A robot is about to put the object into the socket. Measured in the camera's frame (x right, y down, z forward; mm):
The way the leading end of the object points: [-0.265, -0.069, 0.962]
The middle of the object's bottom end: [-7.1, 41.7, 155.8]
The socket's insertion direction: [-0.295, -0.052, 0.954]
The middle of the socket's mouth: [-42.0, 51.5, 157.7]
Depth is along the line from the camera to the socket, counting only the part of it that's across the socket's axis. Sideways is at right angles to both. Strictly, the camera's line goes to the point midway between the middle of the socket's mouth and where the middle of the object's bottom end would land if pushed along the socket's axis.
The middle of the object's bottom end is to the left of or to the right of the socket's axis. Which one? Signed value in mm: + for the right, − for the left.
+34.2
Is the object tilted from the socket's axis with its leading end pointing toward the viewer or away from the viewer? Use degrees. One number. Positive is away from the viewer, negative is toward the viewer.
-0.2
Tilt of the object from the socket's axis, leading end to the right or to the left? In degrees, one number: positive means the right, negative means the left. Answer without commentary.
+2.0
